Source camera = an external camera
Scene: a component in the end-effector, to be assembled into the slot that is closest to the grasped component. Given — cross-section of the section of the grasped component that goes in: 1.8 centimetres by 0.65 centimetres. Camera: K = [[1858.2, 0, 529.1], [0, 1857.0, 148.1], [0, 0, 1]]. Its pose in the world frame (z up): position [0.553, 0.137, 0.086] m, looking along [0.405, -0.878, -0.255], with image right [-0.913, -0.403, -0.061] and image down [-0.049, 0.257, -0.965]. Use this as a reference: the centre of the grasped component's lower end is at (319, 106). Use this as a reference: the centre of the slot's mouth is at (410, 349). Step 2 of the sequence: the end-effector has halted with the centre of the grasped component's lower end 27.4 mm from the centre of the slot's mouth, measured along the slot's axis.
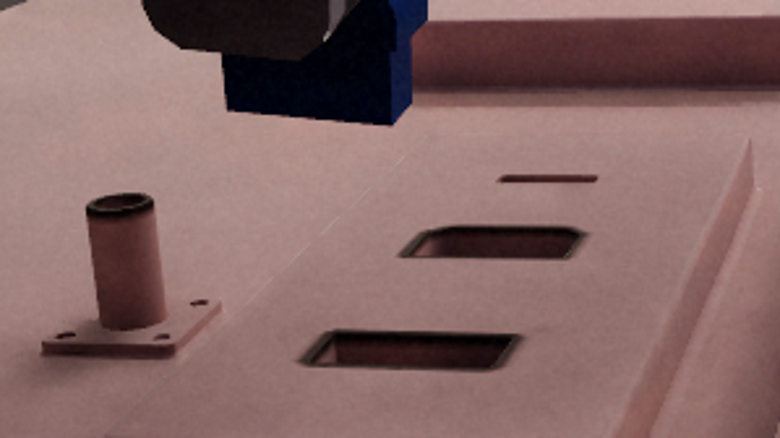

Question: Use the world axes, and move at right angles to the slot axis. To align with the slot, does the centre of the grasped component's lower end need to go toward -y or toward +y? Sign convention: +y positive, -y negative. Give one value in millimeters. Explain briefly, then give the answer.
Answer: Move to the right ≈ 7.2 mm, along [-0.86, -0.50, 0.00]
Move further from the camera ≈ 1.1 mm, along [0.50, -0.86, 0.00]
y: 7.2 × -0.5 + 1.1 × -0.86 = -4.5 mm
Final answer: -4.5

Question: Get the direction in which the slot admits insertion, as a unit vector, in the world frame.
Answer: [0.00, 0.00, -1.00]

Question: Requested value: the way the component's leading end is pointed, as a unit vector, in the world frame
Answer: [0.12, -0.14, -0.98]

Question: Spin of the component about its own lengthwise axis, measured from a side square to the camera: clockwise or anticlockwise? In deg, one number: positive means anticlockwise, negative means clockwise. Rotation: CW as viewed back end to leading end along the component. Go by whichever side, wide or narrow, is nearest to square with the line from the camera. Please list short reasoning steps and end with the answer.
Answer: Across its leading end, its midline runs from (238, 98) to (402, 114)
Square to the camera, that would run from (231, 111) to (406, 101)
So it's rolled about 22° clockwise
Final answer: -22

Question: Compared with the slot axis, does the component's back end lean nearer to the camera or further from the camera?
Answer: Nearer

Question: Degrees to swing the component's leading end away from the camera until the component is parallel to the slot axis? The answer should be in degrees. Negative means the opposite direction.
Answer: -10

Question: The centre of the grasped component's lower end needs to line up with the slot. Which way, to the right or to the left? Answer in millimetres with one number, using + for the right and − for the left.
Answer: 7.2

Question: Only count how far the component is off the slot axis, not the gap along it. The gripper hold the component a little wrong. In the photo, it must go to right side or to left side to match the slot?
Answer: Right side

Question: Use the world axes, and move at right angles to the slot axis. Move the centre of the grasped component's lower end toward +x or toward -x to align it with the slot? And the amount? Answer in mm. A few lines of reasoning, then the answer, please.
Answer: Move to the right ≈ 7.2 mm, along [-0.86, -0.50, 0.00]
Move further from the camera ≈ 1.1 mm, along [0.50, -0.86, 0.00]
x: 7.2 × -0.86 + 1.1 × 0.5 = -5.6 mm
Final answer: -x, 5.6 mm

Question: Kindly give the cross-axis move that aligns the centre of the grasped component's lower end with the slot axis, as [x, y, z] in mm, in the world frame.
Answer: [-5.7, -4.5, 0.0]
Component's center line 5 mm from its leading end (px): (316, 61)
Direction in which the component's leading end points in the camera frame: [0.01, 0.91, 0.42]
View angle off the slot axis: 69°
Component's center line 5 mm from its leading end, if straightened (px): (315, 58)
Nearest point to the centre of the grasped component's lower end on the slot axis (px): (390, 98)
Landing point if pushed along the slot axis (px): (343, 359)
